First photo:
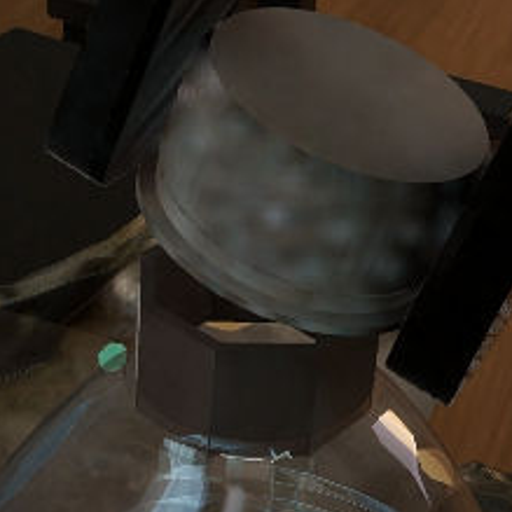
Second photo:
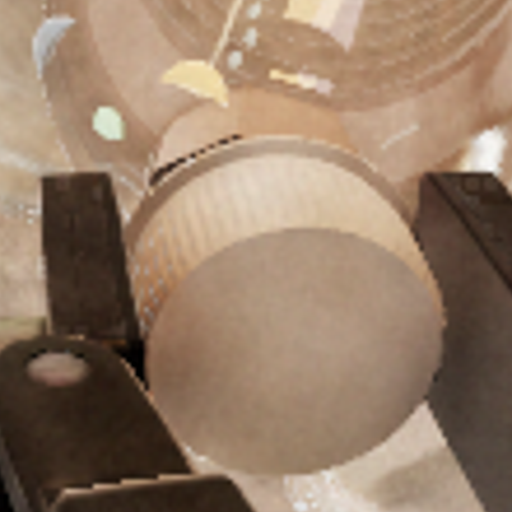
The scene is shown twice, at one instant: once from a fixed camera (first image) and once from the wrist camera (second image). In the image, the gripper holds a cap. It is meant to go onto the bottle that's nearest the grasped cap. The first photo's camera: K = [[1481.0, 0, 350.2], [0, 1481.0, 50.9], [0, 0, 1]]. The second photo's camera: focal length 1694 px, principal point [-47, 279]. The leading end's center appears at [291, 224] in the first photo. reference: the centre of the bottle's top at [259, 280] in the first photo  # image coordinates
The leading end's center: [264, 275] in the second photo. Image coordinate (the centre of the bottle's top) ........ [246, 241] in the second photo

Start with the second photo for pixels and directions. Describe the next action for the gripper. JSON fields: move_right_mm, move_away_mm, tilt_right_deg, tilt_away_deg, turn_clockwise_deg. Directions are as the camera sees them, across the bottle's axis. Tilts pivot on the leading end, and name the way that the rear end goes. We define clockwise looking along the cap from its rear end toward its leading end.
{"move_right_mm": -2.6, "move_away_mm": 0.8, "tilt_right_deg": -15, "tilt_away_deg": 5, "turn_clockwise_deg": 0}
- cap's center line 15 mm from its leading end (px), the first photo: [349, 94]
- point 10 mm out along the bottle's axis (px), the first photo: [267, 190]
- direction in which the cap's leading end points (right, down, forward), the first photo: [-0.36, 0.82, 0.44]
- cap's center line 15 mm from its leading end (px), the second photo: [291, 353]
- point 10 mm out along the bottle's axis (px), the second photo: [233, 291]
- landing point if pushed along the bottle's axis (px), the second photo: [272, 241]
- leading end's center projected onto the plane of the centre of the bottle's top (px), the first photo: [286, 287]
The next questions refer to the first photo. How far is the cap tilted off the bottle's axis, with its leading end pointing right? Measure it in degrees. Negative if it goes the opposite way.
-15
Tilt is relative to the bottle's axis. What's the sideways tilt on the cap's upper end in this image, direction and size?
Right, 15°
